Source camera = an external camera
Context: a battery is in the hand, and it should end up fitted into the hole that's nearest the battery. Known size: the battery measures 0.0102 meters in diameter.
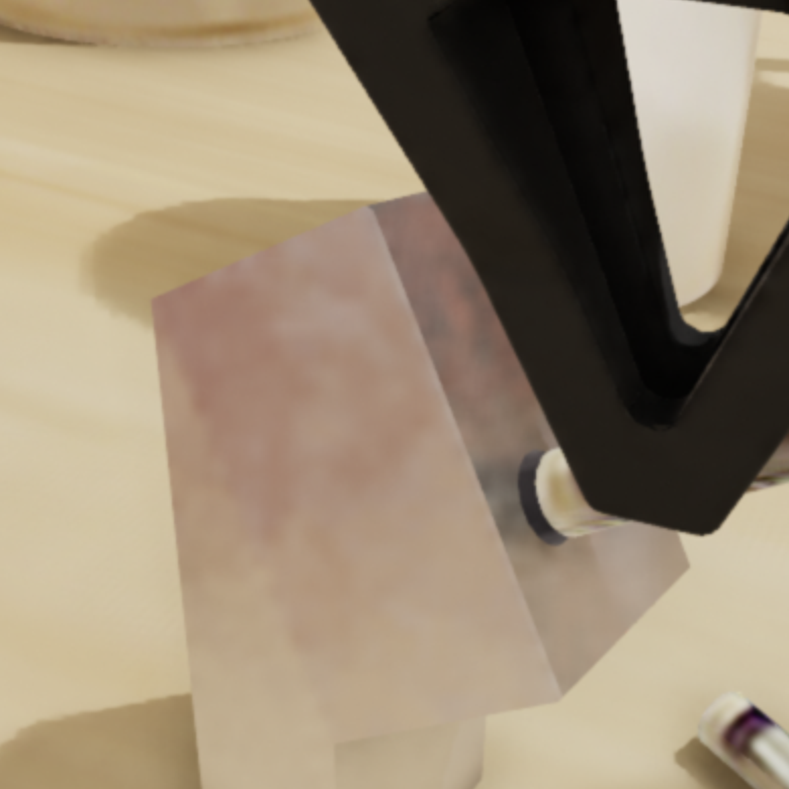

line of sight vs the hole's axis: 58.7 degrees
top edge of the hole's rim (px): (533, 449)
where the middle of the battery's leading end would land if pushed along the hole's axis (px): (550, 496)
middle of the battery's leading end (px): (551, 496)

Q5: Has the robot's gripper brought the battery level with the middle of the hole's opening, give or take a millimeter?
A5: yes

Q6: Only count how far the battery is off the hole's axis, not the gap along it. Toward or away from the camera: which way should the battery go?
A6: Toward the camera

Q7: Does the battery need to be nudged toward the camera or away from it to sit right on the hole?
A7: Toward it
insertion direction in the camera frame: [-0.83, 0.25, 0.49]
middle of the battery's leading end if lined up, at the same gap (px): (548, 496)
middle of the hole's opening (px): (546, 497)
